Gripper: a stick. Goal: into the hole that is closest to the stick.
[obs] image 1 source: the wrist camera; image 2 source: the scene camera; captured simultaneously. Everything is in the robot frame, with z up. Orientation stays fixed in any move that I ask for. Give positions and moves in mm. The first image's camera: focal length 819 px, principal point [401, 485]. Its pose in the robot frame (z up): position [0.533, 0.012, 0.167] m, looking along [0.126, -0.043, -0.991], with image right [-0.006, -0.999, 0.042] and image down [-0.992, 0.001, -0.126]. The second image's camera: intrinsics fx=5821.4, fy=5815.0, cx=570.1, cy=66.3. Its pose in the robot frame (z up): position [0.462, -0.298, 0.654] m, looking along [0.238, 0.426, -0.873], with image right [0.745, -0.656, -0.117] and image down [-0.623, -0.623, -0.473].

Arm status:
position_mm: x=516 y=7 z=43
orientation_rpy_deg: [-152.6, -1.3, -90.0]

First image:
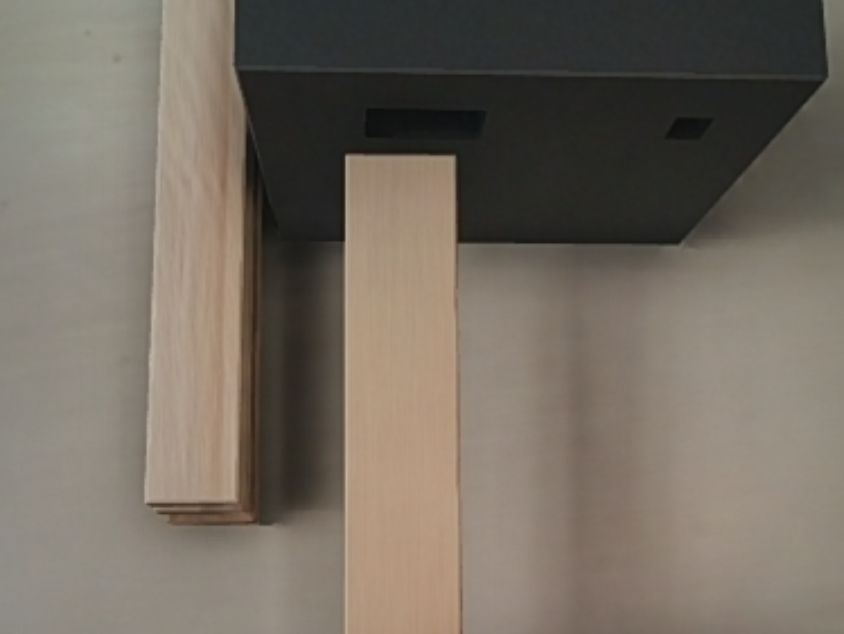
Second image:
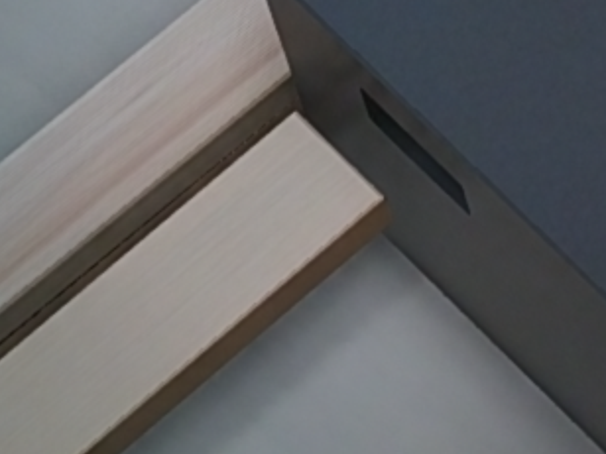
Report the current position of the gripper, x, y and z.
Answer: x=516 y=7 z=43

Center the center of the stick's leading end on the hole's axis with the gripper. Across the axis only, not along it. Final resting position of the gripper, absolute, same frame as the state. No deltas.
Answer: x=516 y=3 z=41

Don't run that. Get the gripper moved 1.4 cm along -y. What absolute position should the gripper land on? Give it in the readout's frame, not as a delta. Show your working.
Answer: Now at x=516 y=7 z=43
Move by x=0 y=-14 z=0
x: 516 + 0 = 516
y: 7 - 14 = -7
z: 43 + 0 = 43
Answer: x=516 y=-7 z=43
